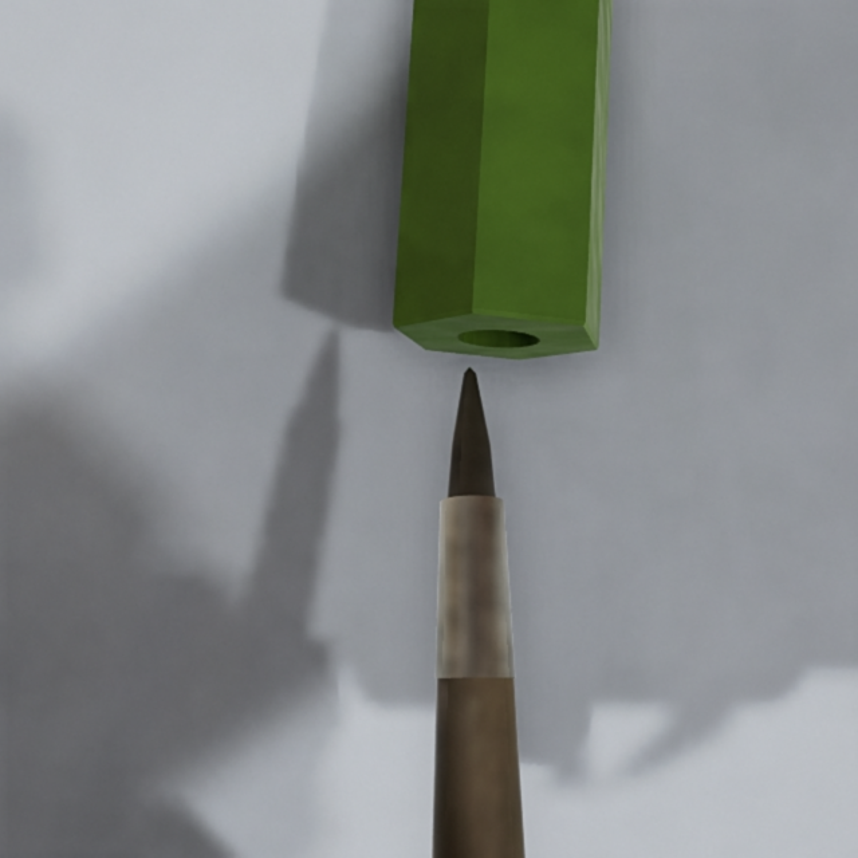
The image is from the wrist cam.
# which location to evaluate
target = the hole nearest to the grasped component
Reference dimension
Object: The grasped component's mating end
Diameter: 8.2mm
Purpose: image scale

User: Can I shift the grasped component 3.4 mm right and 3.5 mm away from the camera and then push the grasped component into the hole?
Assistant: No. Tilt the grasped component's tail end 4 deg left and 9 deg away from the camera, pivoting on its leading end. Then make that move, and slide it straight in.
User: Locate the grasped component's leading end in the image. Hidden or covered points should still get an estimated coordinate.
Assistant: (469, 366)
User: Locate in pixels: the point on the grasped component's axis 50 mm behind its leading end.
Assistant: (477, 805)
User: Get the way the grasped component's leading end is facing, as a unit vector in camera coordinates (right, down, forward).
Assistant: [-0.01, -0.96, 0.27]
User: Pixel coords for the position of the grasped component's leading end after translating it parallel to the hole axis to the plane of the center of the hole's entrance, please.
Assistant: (471, 331)
